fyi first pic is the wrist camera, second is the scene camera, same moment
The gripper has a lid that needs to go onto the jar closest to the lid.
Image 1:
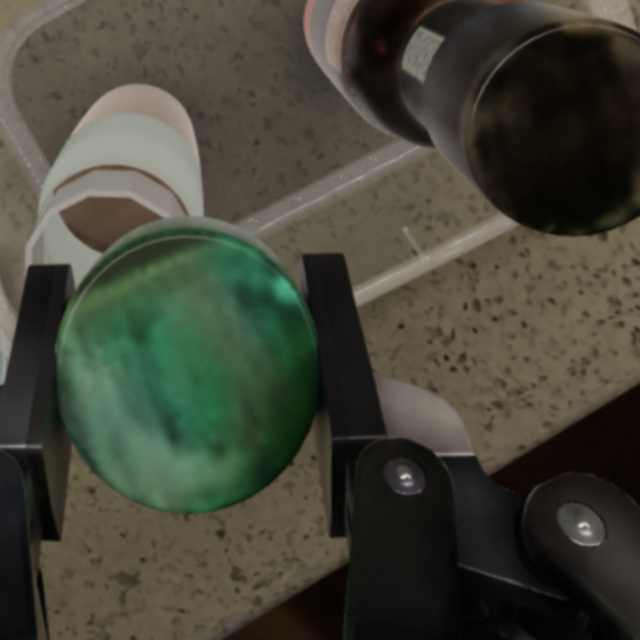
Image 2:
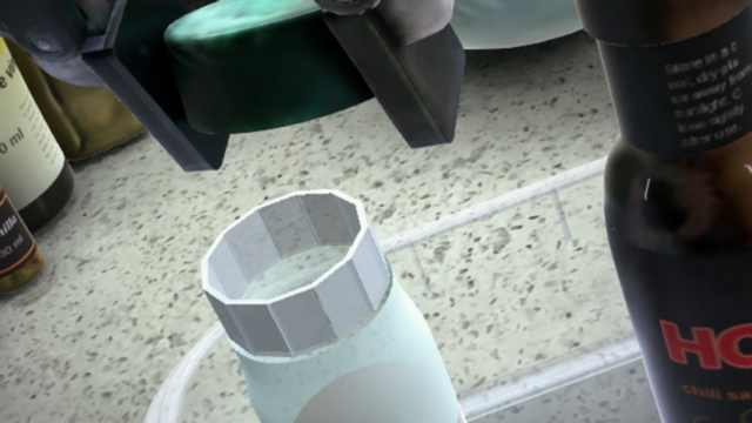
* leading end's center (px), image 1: (188, 340)
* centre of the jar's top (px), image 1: (108, 270)
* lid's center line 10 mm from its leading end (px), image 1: (187, 355)
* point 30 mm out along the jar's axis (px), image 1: (90, 341)
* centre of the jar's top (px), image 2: (282, 244)
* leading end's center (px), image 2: (301, 93)
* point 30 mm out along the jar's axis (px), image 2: (224, 122)
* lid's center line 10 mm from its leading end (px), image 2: (287, 40)
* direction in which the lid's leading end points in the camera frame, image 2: [0.24, 0.91, 0.34]
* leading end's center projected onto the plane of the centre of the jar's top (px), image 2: (362, 233)
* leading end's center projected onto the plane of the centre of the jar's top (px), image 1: (189, 262)
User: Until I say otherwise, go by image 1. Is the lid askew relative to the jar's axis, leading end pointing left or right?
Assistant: right
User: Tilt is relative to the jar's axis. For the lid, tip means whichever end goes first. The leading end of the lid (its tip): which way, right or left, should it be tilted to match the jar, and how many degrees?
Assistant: Left, 2.5°
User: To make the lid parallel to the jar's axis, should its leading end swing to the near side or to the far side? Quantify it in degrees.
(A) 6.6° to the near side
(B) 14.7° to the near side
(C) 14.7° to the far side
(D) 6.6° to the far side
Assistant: B
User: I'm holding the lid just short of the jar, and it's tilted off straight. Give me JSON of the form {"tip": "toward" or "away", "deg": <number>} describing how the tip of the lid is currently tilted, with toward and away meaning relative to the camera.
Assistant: {"tip": "away", "deg": 14.7}
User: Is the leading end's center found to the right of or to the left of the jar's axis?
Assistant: right
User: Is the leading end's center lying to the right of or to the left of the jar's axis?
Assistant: right
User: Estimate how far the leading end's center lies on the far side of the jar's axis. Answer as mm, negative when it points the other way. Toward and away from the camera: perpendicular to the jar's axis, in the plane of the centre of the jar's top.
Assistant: -4
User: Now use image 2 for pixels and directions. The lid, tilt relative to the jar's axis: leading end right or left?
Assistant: left
